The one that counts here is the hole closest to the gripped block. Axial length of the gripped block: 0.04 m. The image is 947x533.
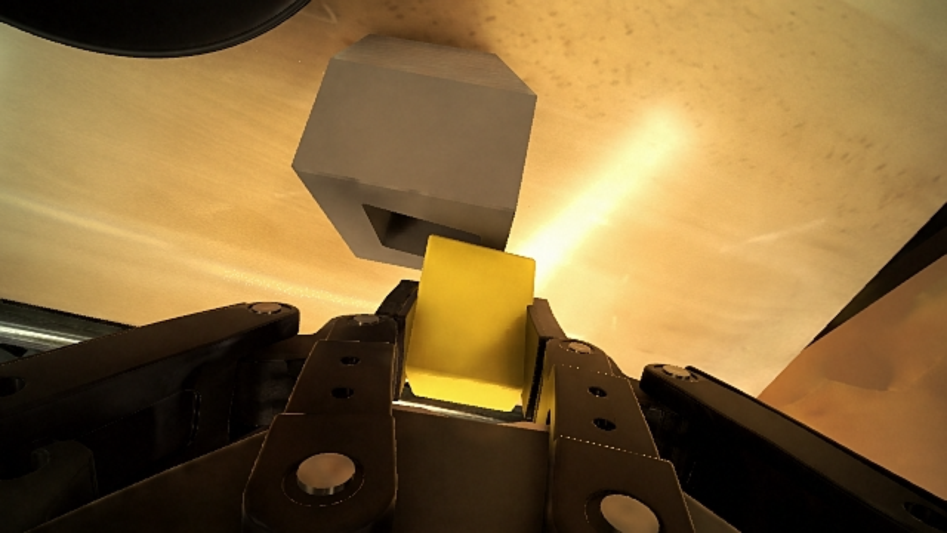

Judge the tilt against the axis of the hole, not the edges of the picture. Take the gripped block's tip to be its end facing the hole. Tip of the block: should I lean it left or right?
Right.
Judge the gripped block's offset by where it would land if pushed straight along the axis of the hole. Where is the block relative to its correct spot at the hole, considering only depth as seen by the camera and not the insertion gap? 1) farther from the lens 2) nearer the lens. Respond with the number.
1
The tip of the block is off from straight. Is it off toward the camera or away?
away
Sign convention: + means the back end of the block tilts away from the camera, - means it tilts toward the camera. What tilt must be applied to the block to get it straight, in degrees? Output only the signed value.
+9.8
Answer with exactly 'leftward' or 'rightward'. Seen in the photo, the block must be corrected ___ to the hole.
leftward
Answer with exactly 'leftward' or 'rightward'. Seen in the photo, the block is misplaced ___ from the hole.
rightward
